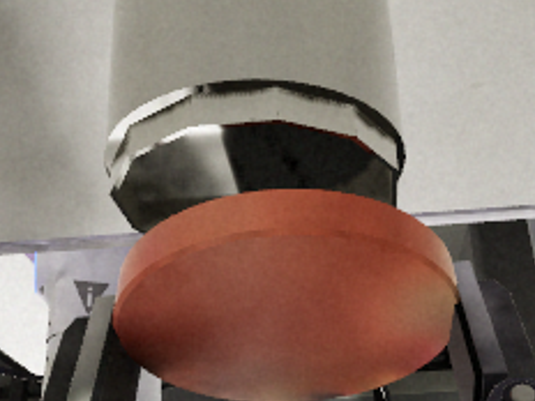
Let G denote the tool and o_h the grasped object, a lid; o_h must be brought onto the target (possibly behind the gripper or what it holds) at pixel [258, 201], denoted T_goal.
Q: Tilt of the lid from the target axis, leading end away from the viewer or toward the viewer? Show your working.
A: Leading end at (288, 293)
10 mm back along its center line: (290, 331)
If it were straight, that would be at (290, 335)
The difference has a component of 2.6 px toward the viewer
At about 1.43 px/mm, that's 2.6 / 1.43 = 1.8 mm
Its rear end leans asin(1.8 / 10) = 10° that way, so its leading end points away from the viewer
=> away
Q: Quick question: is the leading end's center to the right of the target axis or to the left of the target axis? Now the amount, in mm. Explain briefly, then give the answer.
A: Leading end at (288, 293), target at (258, 201)
Gap along the axis ≈ 24.4 mm
Pushed straight on, it lands at (284, 199)
Its miss has a component of 26.5 px to the right
Scale that way ≈ 4.16 px/mm
Offset = 26.5 / 4.16 = 6.4 mm
=> 6.4 mm right
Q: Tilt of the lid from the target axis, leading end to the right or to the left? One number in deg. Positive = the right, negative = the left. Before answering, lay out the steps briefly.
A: Leading end at (288, 293)
10 mm back along its center line: (290, 331)
If it were straight, that would be at (290, 335)
The difference has a component of 0.2 px to the left
At about 4.48 px/mm, that's 0.2 / 4.48 = 0.0 mm
Its rear end leans asin(0.0 / 10) = 0° that way
=> 0
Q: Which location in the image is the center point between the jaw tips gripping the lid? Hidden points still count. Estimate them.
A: (290, 281)
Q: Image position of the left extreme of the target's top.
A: (113, 204)
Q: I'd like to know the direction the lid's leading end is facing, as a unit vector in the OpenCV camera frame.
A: [-0.06, -0.83, 0.55]
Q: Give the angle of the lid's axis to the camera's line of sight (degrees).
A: 58
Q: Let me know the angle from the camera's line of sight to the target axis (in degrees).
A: 62
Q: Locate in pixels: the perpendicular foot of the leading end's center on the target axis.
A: (260, 295)
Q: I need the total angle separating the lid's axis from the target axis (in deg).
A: 10
